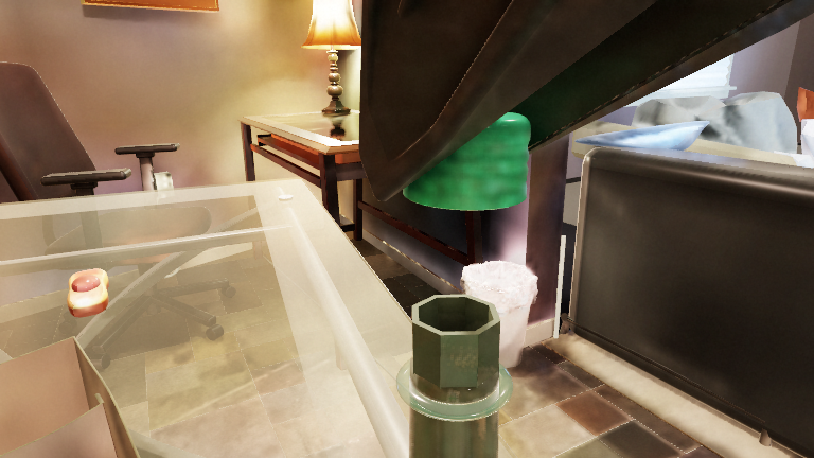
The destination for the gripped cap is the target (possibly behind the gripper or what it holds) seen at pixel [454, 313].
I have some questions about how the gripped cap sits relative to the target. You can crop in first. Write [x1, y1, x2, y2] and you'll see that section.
[330, 100, 610, 380]
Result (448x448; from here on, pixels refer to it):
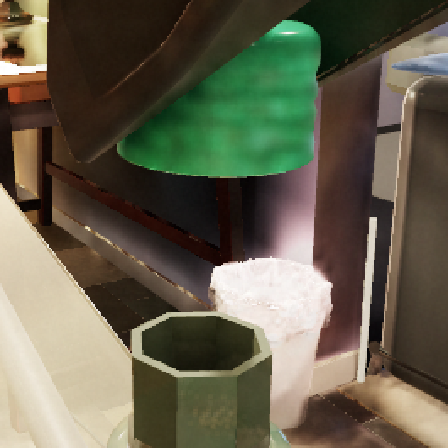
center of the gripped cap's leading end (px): (214, 152)
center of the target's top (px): (199, 341)
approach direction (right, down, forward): [0.02, 0.95, 0.31]
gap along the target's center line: 26 mm
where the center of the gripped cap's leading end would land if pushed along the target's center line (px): (211, 332)

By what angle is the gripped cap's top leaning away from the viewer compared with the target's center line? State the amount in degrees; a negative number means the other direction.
1

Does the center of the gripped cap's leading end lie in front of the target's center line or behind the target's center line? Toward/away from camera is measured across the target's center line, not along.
behind

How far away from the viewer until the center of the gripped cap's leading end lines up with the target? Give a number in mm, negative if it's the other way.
-3

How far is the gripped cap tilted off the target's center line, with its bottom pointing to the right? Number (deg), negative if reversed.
-1
